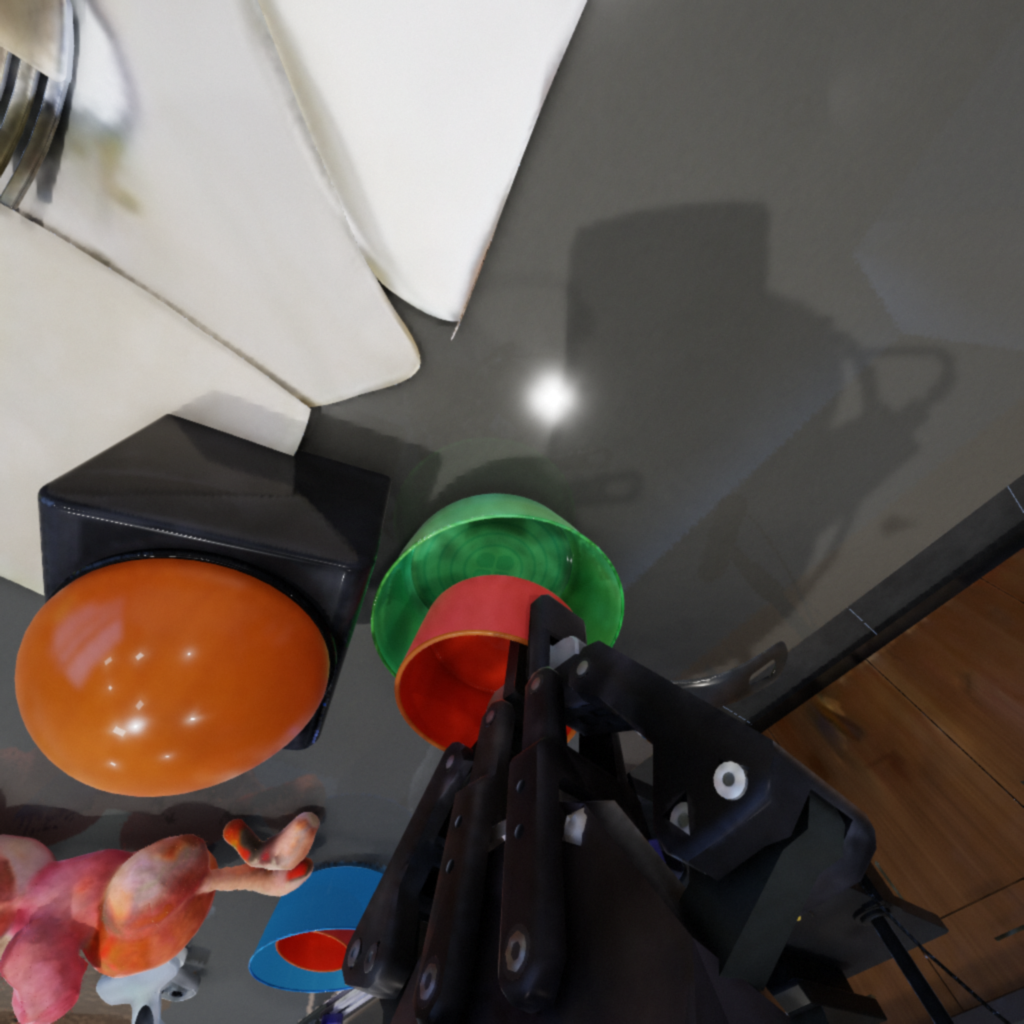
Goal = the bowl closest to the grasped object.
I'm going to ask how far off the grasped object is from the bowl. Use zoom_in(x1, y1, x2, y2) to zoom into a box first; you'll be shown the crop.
zoom_in(200, 300, 650, 750)
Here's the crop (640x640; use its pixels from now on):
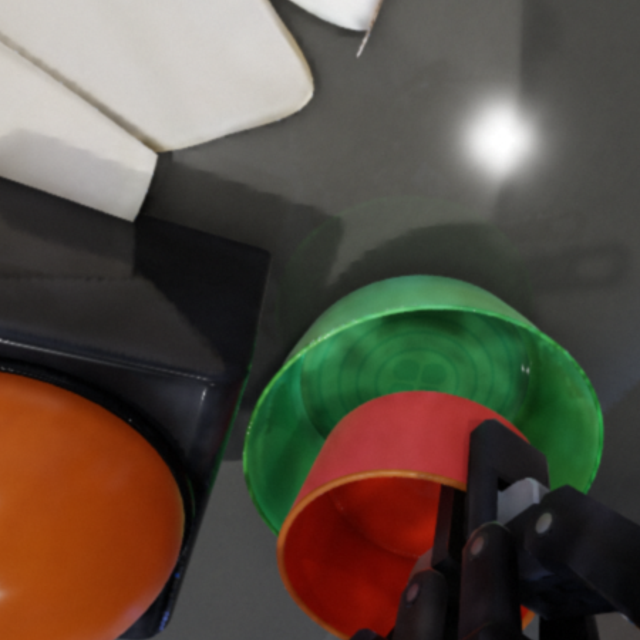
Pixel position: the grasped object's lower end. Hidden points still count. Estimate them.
(436, 476)
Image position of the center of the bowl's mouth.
(429, 462)
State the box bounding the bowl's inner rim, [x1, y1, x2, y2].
[248, 310, 599, 581]
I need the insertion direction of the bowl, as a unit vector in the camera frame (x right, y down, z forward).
[-0.12, -0.47, 0.87]
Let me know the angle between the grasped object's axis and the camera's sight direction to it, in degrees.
45°
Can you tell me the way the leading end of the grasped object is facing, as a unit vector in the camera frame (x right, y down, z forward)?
[0.14, -0.48, 0.86]
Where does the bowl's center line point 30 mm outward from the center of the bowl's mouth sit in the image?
(440, 534)
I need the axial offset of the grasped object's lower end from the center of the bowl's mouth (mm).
11 mm
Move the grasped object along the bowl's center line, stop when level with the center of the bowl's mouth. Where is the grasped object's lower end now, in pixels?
(432, 451)
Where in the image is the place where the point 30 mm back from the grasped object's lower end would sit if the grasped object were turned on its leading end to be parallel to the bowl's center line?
(448, 554)
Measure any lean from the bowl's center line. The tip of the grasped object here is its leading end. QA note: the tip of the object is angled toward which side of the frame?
Right
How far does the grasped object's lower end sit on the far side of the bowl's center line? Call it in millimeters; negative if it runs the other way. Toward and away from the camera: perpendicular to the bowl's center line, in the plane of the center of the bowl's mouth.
-5
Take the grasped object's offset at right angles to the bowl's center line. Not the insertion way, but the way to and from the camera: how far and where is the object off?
5 mm too close to the camera
